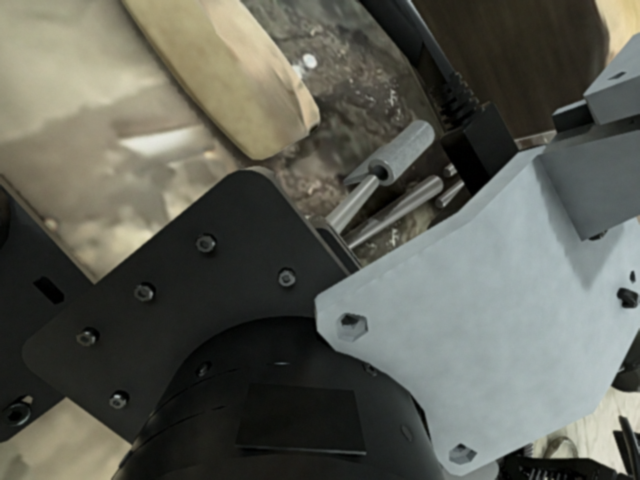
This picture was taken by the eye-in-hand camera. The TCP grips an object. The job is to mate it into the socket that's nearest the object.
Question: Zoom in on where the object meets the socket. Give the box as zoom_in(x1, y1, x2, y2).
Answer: zoom_in(320, 140, 420, 240)
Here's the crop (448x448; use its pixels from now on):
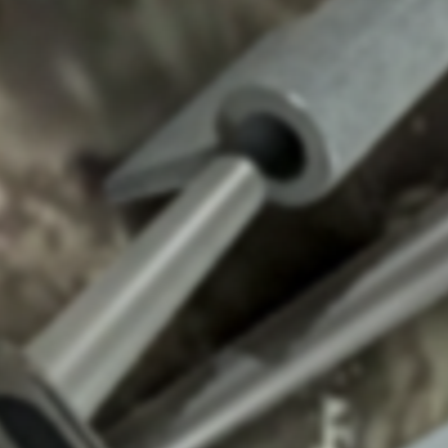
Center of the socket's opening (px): [271, 147]
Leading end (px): [239, 180]
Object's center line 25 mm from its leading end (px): [159, 269]
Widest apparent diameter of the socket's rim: 82 px
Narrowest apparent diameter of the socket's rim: 56 px
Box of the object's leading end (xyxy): [211, 152, 268, 207]
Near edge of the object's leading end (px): [256, 163]
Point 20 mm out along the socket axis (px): [197, 219]
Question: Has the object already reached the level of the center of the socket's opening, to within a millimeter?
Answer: No
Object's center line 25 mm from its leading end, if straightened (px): [145, 271]
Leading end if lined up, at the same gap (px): [255, 163]
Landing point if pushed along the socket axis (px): [255, 164]
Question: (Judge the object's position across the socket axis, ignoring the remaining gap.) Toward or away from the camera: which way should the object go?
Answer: Toward the camera
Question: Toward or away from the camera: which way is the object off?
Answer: Away from the camera
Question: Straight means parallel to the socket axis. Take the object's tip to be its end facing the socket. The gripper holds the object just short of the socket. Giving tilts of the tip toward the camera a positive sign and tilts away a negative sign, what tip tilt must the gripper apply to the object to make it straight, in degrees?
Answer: +6.7°
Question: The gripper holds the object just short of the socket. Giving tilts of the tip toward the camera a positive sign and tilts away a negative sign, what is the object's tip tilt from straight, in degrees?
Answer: -6.7°
